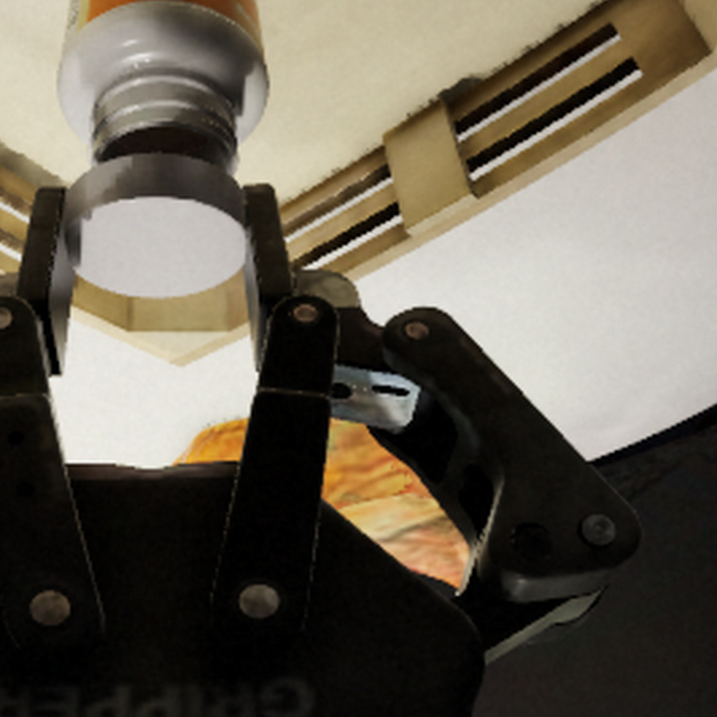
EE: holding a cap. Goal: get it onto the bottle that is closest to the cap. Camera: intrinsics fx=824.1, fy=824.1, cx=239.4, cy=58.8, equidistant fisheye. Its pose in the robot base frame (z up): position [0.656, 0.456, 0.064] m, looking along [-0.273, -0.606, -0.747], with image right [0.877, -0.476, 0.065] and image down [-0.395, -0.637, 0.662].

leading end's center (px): [155, 210]
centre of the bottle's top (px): [162, 171]
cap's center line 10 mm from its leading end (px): [156, 248]
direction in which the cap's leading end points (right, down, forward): [-0.07, -0.70, 0.71]
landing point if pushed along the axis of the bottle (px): [156, 149]
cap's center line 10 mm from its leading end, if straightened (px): [155, 247]
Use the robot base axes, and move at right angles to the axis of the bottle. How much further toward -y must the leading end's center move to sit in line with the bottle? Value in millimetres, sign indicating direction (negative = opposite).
+7.6
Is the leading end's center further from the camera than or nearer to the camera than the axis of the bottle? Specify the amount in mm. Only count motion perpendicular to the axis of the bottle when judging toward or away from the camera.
8.0 mm nearer
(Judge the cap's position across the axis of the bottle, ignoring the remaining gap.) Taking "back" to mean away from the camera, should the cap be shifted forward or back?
back
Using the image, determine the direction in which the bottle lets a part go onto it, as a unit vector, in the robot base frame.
[0.00, 0.00, -1.00]
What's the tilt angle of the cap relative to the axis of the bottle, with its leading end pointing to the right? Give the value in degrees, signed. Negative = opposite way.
0
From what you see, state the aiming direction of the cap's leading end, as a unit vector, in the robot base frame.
[0.02, 0.04, -1.00]
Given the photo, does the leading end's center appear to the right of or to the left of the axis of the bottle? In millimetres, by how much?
1.6 mm left
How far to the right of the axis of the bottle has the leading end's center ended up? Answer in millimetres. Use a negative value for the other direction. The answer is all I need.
-1.6
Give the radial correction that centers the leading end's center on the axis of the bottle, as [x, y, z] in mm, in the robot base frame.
[-3.0, -7.6, 0.0]
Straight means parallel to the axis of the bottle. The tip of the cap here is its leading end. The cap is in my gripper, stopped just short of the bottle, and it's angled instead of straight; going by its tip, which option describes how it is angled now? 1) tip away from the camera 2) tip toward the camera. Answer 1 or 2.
2
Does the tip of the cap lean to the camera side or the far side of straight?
It leans to the camera side, by 3°.
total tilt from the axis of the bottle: 3 degrees
